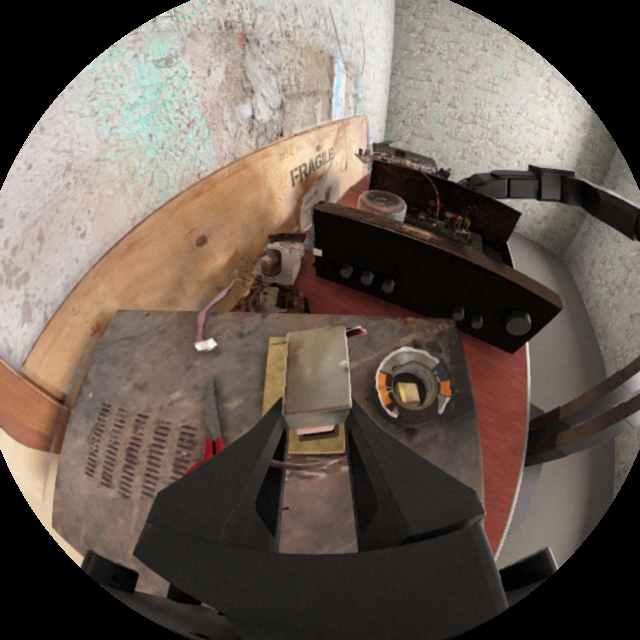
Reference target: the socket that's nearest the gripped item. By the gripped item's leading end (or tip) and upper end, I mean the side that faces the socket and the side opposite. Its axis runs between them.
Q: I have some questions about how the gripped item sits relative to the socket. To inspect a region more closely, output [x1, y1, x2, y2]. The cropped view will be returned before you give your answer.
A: [260, 360, 370, 470]
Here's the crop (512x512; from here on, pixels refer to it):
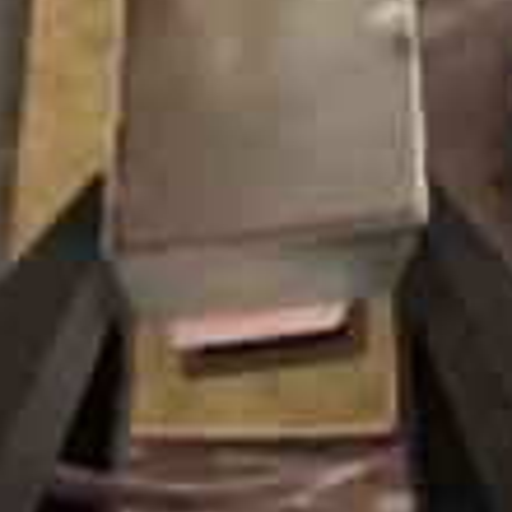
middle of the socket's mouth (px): [273, 229]
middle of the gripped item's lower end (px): [256, 206]
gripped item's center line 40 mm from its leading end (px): [247, 81]
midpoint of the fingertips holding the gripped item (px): [264, 214]
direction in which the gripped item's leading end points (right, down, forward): [0.00, 0.62, 0.79]

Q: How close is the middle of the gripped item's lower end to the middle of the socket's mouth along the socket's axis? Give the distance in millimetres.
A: Can't tell exactly from nearly end-on: probably 16 to 34 mm. A side view would help.
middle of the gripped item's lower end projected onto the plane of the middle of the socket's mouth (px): [258, 250]

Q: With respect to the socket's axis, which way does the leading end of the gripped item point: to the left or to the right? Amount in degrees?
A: right, 1 deg

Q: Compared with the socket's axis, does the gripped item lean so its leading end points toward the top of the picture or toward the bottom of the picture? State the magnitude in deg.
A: down, 2 deg

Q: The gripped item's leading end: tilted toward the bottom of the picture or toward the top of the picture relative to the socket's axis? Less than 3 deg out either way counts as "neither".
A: neither

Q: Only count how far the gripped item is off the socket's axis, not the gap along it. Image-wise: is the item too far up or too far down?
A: Too far down

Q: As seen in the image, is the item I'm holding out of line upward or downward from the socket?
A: downward
